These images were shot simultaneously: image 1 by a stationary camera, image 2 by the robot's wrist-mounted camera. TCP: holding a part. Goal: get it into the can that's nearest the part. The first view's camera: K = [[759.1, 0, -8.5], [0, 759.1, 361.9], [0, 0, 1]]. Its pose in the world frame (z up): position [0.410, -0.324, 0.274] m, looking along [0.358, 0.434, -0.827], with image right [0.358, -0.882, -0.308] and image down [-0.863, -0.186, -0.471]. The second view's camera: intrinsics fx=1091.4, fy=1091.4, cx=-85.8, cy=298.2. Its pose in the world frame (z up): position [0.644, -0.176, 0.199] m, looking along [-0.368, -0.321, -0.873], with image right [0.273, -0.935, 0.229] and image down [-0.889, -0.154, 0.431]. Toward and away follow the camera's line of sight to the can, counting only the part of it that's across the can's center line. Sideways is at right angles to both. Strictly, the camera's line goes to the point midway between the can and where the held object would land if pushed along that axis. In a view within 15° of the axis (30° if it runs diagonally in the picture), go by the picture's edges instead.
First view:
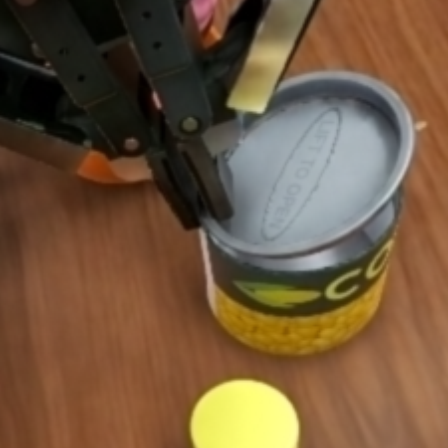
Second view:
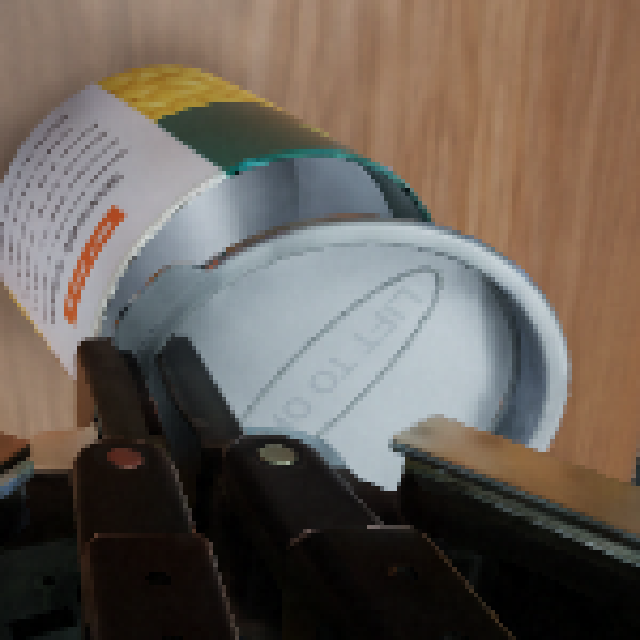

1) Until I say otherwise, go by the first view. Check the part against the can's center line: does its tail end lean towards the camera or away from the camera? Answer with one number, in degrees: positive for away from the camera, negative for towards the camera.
-6
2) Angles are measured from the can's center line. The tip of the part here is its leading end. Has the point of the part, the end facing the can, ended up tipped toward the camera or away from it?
Away from it
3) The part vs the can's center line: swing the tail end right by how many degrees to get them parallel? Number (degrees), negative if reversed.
17
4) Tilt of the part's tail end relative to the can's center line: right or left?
left
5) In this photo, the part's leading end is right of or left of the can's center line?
right
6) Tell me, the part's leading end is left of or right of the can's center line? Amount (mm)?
right, 2.1 mm
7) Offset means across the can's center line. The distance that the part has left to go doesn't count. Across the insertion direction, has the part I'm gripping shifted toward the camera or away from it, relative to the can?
It has shifted toward the camera.
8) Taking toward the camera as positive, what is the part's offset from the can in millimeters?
2.6 mm
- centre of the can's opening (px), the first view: (295, 195)
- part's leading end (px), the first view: (303, 177)
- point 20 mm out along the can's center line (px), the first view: (297, 154)
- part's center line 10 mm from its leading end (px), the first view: (293, 159)
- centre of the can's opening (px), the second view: (273, 332)
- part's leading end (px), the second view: (320, 381)
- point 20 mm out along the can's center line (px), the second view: (341, 393)
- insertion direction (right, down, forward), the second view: [-0.23, -0.43, 0.87]
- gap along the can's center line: 12.0 mm
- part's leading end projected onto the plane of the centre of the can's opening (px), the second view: (281, 346)
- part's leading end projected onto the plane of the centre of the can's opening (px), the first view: (302, 201)
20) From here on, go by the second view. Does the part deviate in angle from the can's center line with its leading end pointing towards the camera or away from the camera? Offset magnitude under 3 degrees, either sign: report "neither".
away
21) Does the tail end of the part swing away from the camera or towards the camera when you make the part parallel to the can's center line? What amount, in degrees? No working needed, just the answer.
away, 11 degrees
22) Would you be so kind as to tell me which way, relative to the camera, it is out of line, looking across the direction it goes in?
Away from the camera
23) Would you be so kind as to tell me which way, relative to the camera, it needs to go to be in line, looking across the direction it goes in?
Toward the camera
